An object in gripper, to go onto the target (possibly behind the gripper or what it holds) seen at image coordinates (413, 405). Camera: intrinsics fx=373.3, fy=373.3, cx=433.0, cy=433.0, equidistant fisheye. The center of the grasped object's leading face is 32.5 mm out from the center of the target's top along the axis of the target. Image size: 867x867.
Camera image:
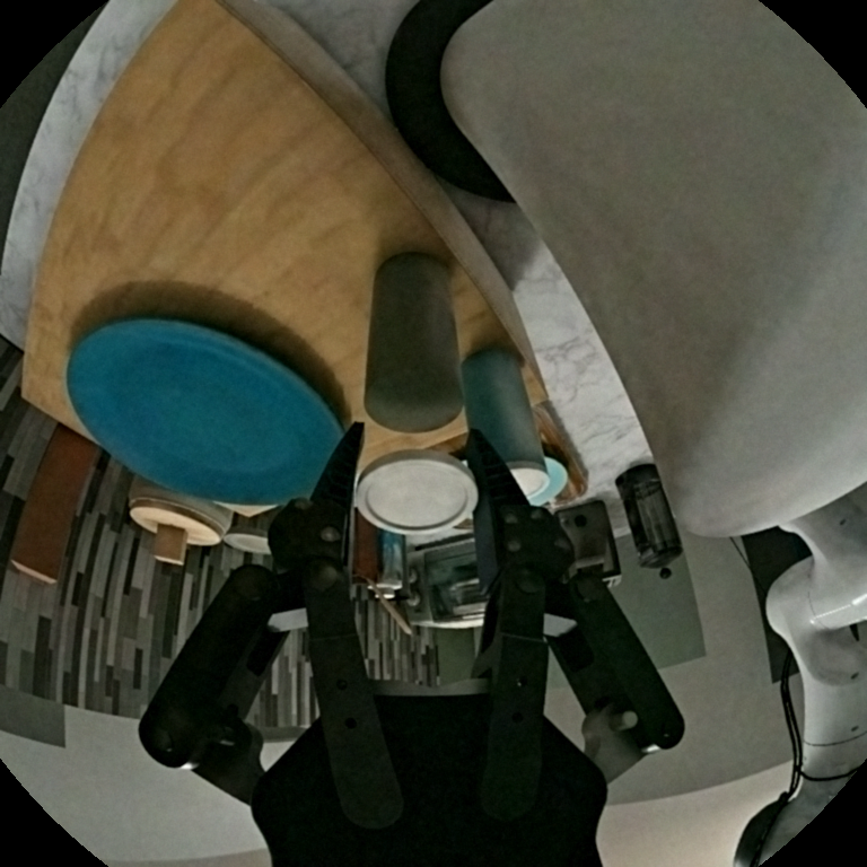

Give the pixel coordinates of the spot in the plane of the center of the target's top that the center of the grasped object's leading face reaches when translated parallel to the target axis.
(414, 416)
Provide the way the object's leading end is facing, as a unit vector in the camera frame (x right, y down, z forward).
[-0.04, -0.66, 0.75]
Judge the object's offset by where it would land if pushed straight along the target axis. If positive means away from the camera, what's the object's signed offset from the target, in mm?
+7.0 mm
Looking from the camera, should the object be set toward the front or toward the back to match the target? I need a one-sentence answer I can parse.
It should be set toward the front.
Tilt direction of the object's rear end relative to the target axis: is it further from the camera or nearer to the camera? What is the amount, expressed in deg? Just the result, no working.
14° nearer
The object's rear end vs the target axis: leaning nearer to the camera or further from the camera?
nearer
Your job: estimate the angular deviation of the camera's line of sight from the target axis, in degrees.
51
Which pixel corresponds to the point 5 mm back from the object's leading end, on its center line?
(416, 501)
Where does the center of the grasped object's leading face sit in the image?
(416, 490)
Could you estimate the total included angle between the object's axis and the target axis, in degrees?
14
